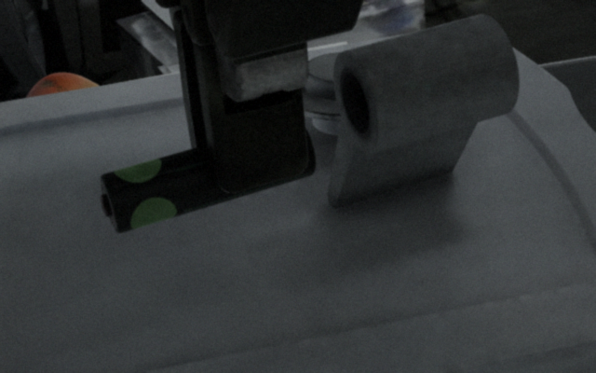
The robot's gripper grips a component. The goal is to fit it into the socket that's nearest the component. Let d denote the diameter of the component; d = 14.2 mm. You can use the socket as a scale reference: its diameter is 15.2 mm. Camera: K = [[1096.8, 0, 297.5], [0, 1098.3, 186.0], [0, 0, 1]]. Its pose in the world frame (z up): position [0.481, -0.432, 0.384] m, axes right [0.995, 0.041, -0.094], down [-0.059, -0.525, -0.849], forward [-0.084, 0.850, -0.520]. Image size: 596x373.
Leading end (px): (305, 146)
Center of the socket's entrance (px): (355, 103)
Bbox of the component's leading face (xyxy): [294, 118, 317, 174]
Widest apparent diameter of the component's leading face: 59 px
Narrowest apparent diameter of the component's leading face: 18 px
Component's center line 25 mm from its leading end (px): (208, 175)
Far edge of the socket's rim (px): (344, 106)
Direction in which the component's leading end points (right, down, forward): [0.92, -0.28, 0.29]
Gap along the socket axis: 14 mm
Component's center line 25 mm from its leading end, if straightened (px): (208, 174)
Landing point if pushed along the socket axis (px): (356, 131)
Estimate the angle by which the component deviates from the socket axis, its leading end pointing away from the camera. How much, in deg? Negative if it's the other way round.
+0.2
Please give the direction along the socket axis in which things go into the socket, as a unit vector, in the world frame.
[0.91, 0.42, 0.00]
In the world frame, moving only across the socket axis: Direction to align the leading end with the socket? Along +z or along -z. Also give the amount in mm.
8 mm +z
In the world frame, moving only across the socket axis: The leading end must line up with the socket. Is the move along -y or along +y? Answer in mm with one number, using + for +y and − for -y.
0
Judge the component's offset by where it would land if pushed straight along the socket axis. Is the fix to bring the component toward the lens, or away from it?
Toward the lens, 4 mm.
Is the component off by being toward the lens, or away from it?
Away from the lens, 4 mm.
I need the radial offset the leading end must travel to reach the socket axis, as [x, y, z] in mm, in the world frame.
[0.1, -0.3, 8.1]
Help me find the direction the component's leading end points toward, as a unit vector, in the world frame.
[0.90, 0.43, 0.00]
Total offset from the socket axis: 8 mm
